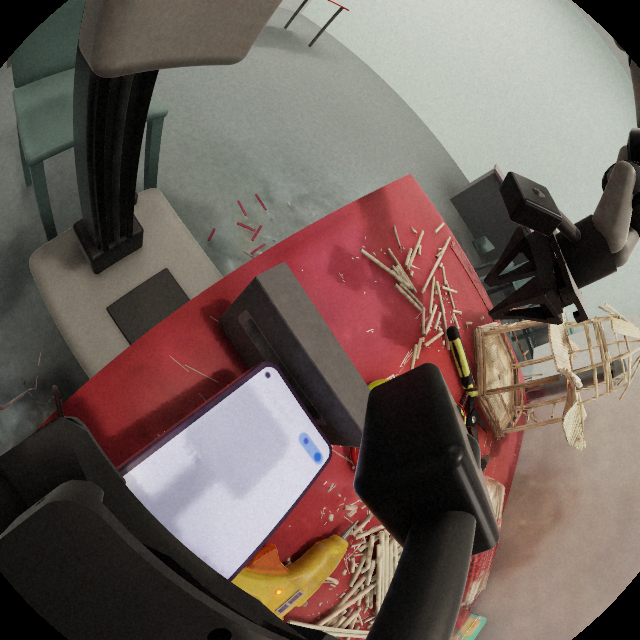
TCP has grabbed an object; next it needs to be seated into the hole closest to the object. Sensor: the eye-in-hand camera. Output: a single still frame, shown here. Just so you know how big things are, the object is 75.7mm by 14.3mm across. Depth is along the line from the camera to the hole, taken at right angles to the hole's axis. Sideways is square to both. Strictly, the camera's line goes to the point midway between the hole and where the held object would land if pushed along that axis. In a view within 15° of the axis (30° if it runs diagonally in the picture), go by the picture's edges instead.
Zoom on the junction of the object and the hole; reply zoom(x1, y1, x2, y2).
zoom(80, 210, 460, 590)
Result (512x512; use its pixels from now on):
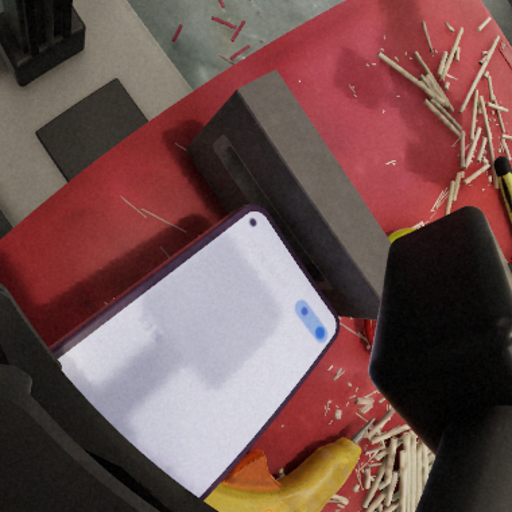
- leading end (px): (295, 267)
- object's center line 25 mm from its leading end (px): (263, 301)
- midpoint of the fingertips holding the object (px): (73, 463)
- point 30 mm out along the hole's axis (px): (224, 257)
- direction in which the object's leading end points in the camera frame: [0.51, -0.38, 0.77]
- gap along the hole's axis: 7 mm
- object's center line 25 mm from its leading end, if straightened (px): (258, 302)
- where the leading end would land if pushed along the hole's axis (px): (306, 257)
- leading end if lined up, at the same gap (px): (260, 227)
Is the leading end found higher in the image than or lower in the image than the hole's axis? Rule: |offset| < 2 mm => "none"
lower
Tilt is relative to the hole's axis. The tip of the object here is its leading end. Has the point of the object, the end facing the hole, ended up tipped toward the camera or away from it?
Away from it
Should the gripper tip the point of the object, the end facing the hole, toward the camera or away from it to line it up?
Toward the camera
